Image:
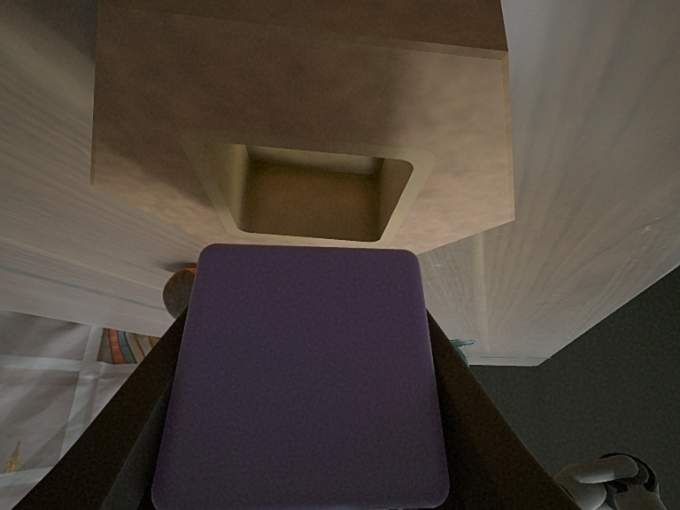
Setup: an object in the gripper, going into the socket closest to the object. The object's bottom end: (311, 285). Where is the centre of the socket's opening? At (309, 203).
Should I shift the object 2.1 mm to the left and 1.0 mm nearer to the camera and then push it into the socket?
Not yet. Tilt the object's tail end 3° to the left and 9° further from the camera, pivoting on its leading end. Then make that move, and push it straight in.

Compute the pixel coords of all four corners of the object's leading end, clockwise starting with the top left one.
(201, 237), (418, 244), (379, 315), (237, 313)

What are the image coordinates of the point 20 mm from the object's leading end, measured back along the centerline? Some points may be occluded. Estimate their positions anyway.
(308, 372)

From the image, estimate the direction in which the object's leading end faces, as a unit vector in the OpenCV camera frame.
[-0.01, -0.88, 0.48]

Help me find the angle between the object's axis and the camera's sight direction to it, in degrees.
66

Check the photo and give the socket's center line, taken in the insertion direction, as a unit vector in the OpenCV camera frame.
[0.05, -0.93, 0.35]

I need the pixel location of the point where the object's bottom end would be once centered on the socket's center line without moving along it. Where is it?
(302, 283)

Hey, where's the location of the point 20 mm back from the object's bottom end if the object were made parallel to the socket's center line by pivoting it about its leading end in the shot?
(303, 374)
